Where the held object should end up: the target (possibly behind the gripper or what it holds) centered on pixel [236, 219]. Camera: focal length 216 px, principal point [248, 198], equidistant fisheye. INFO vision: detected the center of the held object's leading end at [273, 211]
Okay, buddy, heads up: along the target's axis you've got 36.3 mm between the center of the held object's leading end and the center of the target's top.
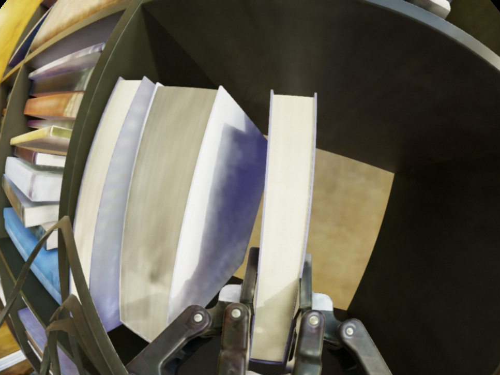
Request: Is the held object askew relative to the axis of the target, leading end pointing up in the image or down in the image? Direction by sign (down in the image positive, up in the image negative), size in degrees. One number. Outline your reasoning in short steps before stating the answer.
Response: Leading end at [273, 211]
20 mm back along its center line: [292, 213]
If it were straight, that would be at [291, 217]
The difference has a component of 4.0 px up in the image
At about 0.96 px/mm, that's 4.0 / 0.96 = 4.2 mm
Its tail end leans asin(4.2 / 20) = 12° that way, so its leading end points down in the image
So: 12

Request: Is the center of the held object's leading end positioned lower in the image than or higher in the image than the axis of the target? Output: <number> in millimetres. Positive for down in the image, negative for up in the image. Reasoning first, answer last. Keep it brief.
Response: Leading end at [273, 211], target at [236, 219]
Gap along the axis ≈ 36.3 mm
Pushed straight on, it lands at [241, 201]
Its miss has a component of 17.9 px up in the image
Scale that way ≈ 0.92 px/mm
Offset = 17.9 / 0.92 = 19.5 mm
So: -19.5

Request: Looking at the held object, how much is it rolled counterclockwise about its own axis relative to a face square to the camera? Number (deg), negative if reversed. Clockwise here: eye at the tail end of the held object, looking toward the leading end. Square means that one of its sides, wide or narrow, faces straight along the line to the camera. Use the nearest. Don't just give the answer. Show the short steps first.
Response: Across its leading end, its midline runs from [266, 283] to [278, 130]
Square to the camera, that would run from [264, 288] to [279, 134]
So it's rolled about 10° counterclockwise
So: 10

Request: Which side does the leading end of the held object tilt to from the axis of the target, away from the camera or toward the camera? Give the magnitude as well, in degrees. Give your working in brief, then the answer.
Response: If it were straight, the held object would be seen about 84° from end-on
It's seen about 87° from end-on
Its tail end leans 87 - 84 = 3° away from the camera, so its leading end points toward the camera
So: toward, 3°

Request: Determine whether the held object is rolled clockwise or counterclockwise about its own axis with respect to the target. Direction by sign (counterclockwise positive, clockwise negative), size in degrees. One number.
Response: 3

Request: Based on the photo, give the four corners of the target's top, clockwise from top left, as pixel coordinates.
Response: [220, 83], [274, 149], [243, 263], [164, 351]

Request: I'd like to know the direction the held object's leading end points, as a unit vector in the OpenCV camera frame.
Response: [-0.98, -0.09, 0.16]
